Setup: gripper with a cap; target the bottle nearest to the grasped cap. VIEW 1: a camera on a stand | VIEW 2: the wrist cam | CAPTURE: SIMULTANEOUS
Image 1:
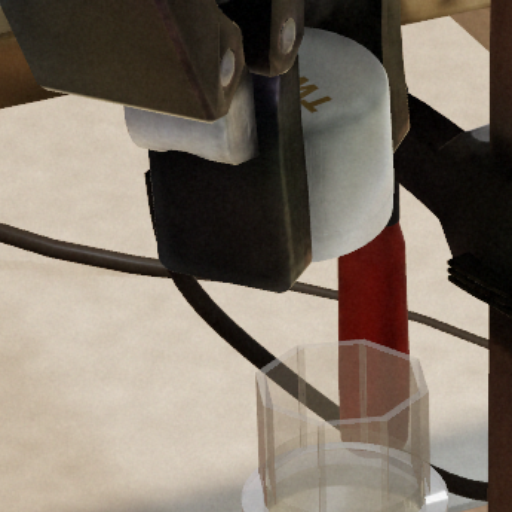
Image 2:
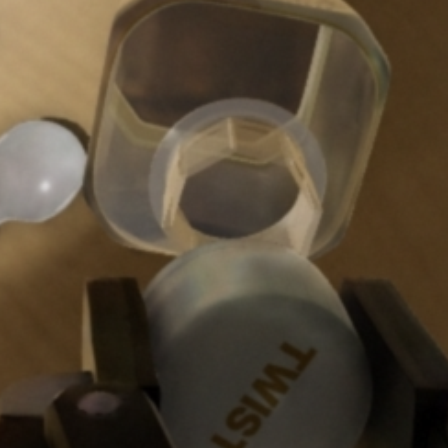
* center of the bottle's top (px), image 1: (341, 381)
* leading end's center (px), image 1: (287, 201)
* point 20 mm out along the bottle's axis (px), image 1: (338, 263)
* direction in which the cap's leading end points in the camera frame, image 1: [0.01, 0.79, 0.61]
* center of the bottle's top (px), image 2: (241, 220)
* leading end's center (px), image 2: (234, 339)
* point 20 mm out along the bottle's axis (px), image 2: (247, 265)
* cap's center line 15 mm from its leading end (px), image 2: (250, 380)
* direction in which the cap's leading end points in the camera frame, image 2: [0.00, -0.27, 0.96]
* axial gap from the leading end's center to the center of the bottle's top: 28 mm
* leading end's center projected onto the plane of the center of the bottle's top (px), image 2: (228, 269)
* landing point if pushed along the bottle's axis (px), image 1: (292, 365)

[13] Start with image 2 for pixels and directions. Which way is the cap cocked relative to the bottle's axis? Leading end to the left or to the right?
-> left

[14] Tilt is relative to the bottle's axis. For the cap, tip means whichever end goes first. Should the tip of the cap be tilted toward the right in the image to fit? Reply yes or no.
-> yes

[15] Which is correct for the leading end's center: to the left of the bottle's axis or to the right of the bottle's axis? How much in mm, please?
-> 3 mm left

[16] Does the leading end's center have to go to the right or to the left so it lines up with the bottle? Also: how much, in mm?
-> 3 mm right

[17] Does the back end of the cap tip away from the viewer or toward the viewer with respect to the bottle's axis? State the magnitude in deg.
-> 3° toward

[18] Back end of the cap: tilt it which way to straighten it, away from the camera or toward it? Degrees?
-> Away from the camera, 3°

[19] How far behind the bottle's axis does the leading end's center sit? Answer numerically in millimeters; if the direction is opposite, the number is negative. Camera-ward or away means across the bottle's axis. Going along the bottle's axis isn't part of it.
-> +8

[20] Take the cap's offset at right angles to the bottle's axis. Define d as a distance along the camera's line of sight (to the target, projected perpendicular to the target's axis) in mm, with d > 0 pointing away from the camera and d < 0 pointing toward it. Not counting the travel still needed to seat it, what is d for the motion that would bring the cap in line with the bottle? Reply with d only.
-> -8

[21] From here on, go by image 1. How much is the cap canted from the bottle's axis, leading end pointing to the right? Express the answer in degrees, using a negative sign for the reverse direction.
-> -2

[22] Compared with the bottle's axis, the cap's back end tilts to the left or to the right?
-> right

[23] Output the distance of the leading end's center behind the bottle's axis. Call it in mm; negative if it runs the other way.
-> +5

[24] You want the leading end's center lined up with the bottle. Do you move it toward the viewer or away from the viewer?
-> toward
